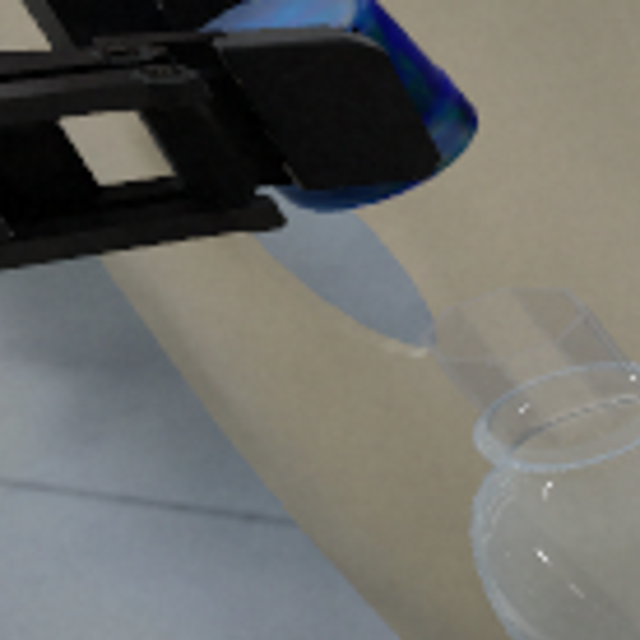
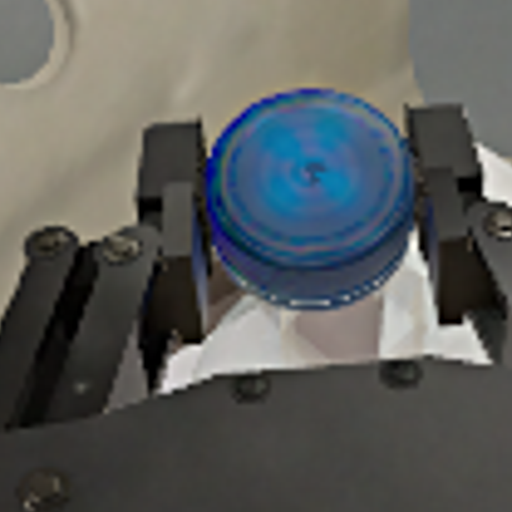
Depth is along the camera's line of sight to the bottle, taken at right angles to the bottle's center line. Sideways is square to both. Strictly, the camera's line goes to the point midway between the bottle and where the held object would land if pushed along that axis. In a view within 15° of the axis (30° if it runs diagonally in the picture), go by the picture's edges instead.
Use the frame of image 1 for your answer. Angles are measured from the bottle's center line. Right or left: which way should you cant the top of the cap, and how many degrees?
Right, 7 degrees

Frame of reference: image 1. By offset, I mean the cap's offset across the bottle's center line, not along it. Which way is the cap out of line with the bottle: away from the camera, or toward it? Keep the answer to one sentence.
It is out of line away from the camera.

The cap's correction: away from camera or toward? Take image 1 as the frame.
Toward the camera.
